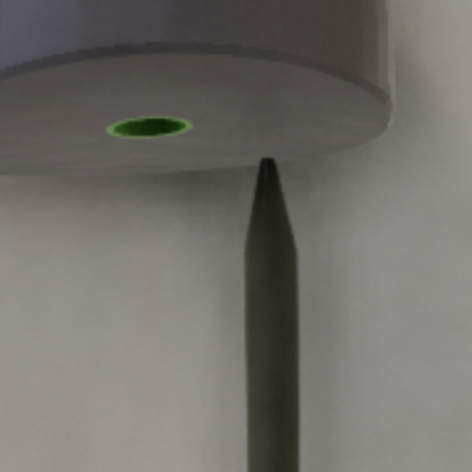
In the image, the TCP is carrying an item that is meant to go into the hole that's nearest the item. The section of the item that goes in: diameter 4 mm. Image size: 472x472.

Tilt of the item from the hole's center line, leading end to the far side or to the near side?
Far side

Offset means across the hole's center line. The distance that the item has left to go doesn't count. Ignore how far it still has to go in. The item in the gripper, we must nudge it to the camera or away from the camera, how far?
To the camera, 1 mm.

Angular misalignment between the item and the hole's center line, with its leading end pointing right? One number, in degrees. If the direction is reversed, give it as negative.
0
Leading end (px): x=267, y=159
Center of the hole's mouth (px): x=149, y=127
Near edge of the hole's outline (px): x=146, y=118
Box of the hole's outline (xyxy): [113, 118, 185, 136]
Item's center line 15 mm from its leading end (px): x=271, y=342
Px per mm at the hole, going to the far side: 3.5
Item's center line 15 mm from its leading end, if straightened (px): x=271, y=344
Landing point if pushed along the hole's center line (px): x=267, y=128
